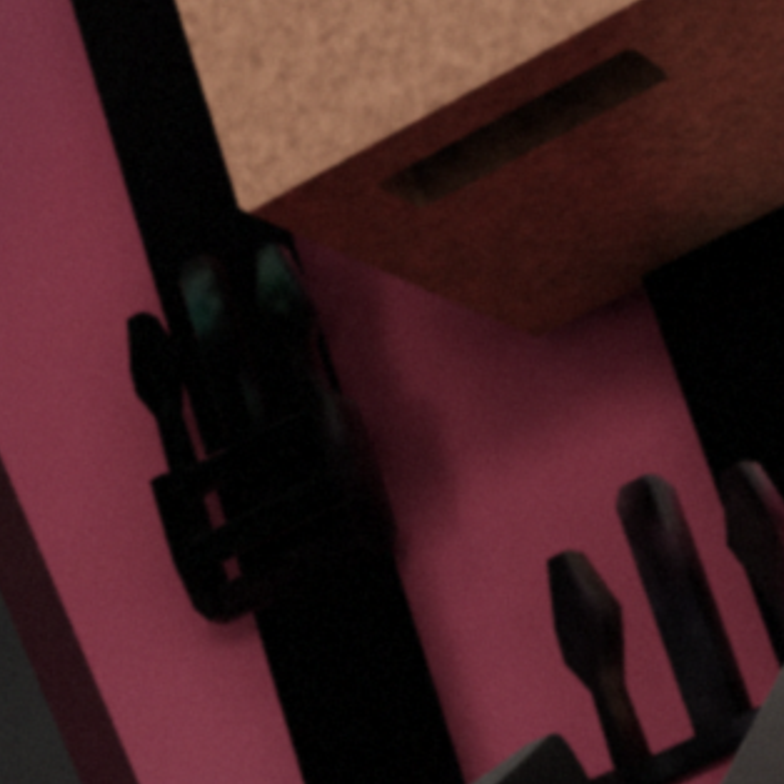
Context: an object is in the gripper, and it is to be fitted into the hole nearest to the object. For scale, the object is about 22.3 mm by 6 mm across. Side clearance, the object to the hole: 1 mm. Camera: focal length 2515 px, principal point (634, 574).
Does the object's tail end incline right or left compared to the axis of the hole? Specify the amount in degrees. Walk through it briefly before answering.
Leading end at (640, 483)
20 mm back along its center line: (724, 723)
If it were straight, that would be at (723, 724)
The difference has a component of 1.7 px right
At about 13.3 px/mm, that's 1.7 / 13.3 = 0.1 mm
Its tail end leans asin(0.1 / 20) = 0° that way
=> 0°

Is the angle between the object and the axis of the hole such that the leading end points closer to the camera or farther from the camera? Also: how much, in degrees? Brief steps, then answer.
Leading end at (640, 483)
20 mm back along its center line: (724, 723)
If it were straight, that would be at (723, 724)
The difference has a component of 0.5 px closer to the camera
At about 2.5 px/mm, that's 0.5 / 2.5 = 0.2 mm
Its tail end leans asin(0.2 / 20) = 1° that way, so its leading end points farther from the camera
=> Farther, 1°

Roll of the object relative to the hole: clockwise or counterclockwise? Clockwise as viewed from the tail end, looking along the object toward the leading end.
Counterclockwise

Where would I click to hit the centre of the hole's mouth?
(521, 131)

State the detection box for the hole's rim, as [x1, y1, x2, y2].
[372, 46, 672, 209]

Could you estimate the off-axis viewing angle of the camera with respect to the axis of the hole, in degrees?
65°

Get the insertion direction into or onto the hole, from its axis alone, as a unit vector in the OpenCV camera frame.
[-0.31, -0.92, 0.25]

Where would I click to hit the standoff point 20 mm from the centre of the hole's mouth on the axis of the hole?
(598, 353)

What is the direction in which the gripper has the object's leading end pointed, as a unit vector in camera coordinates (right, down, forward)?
[-0.32, -0.91, 0.26]

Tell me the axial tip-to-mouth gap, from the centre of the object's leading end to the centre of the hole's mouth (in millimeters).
31.0 mm

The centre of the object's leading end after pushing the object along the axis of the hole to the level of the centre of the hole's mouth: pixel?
(519, 133)
